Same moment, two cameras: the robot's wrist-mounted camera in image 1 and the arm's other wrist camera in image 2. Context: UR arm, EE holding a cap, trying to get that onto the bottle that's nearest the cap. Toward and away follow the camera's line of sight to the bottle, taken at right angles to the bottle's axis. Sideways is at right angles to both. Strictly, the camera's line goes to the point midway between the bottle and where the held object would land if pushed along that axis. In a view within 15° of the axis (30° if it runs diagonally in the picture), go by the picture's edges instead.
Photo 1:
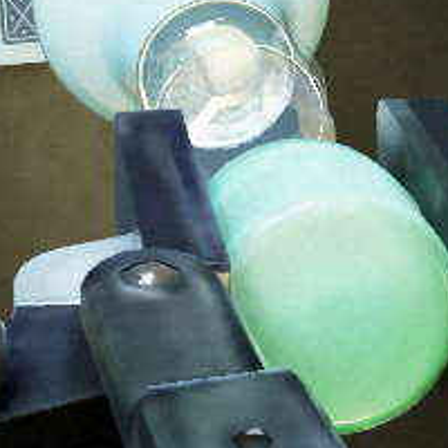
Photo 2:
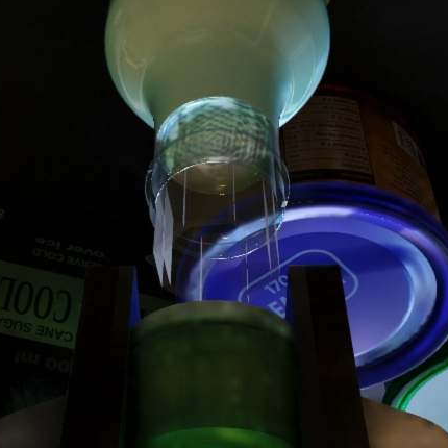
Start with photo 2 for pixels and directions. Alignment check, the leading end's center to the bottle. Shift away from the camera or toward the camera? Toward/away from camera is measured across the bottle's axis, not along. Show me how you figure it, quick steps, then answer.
Photo 2: leading end at (211, 349), bottle at (217, 264)
Photo 1: leading end at (297, 253), bottle at (256, 166)
Let g be the gap along the axis, d the offset away from photo 2's camera, and s the offset to the right in photo 2
s ≈ -0.9 mm
In photo 2 it looks 12.2 mm out along the axis: 0.69 g + 0.73 d = 12.2
In photo 1 it looks 10.3 mm out along the axis: 0.44 g - 0.83 d - 0.34 s = 10.3
Solving: g = 19.5 mm, d = -1.7 mm
Answer: Away

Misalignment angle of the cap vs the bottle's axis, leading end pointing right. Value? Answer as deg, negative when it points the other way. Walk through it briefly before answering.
Leading end at (211, 349)
10 mm back along its center line: (213, 412)
If it were straight, that would be at (211, 405)
The difference has a component of 1.7 px right
At about 7.39 px/mm, that's 1.7 / 7.39 = 0.2 mm
Its tail end leans asin(0.2 / 10) = 1° that way, so its leading end points left
Answer: -1

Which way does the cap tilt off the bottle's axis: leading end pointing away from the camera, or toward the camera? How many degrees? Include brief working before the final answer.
If it were straight, the cap would be seen about 49° from end-on
It's seen about 58° from end-on
Its tail end leans 58 - 49 = 9° away from the camera, so its leading end points toward the camera
Answer: Toward, 9°
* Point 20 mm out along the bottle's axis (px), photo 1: (290, 241)
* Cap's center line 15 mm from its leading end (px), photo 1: (325, 299)
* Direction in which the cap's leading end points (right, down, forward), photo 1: [-0.02, -0.19, 0.98]
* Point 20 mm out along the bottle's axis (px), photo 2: (217, 359)
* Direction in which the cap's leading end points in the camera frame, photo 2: [0.04, -0.77, 0.63]
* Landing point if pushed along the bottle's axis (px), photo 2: (211, 256)
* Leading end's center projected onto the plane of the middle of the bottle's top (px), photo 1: (264, 178)
